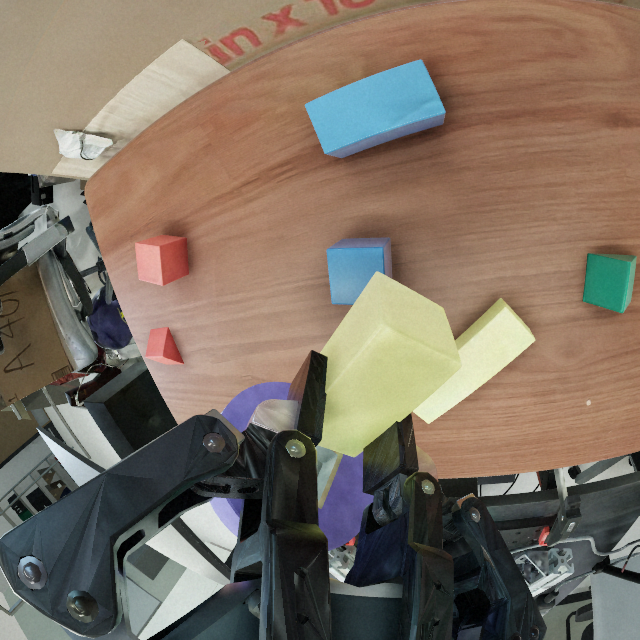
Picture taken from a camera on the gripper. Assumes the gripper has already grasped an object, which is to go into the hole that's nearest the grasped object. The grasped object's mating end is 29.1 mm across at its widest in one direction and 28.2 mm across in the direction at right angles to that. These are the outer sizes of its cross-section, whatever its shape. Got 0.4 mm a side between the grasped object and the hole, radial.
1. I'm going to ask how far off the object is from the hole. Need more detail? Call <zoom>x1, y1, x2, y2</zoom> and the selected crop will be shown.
<zoom>250, 280, 570, 600</zoom>
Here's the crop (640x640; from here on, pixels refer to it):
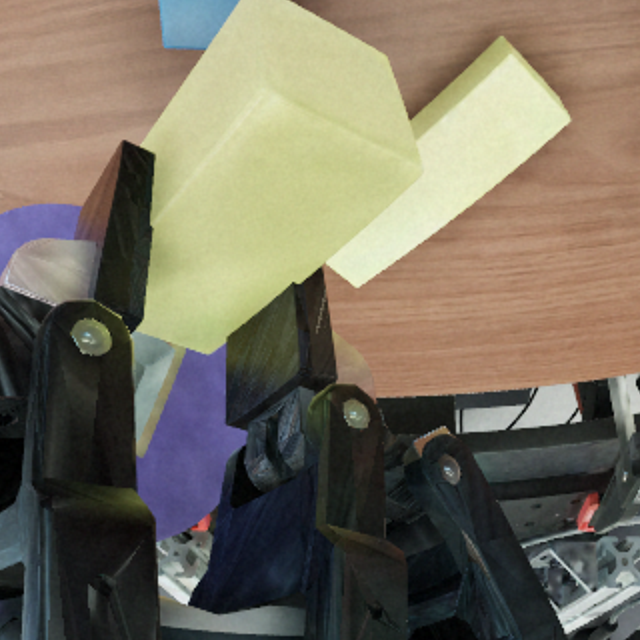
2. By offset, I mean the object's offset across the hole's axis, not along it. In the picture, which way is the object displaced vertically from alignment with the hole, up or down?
Up
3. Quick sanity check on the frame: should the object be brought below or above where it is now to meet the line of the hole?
Below
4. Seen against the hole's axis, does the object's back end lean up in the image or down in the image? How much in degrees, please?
Up, 5°
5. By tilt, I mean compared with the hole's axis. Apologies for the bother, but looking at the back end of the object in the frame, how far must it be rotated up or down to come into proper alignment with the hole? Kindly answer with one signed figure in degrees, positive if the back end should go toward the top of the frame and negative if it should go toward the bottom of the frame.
-5°
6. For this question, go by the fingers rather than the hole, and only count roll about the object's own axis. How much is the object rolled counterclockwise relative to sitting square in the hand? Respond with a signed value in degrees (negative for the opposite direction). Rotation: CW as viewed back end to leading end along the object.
1
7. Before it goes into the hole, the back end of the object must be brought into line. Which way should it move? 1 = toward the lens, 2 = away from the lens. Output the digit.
2
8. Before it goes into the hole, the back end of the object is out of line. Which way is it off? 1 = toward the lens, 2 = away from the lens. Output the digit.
1
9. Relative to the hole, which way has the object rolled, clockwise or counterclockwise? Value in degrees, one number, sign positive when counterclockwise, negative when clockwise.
16
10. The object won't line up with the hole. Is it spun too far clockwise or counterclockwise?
It's spun 16° too far counterclockwise.
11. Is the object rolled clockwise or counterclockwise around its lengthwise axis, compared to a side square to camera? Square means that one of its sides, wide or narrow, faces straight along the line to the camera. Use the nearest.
Counterclockwise
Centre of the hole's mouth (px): (110, 360)
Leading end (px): (153, 275)
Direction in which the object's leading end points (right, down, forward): [-0.44, 0.69, 0.58]
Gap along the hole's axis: 27.6 mm
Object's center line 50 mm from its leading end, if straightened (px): (331, 128)
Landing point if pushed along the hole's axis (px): (85, 327)
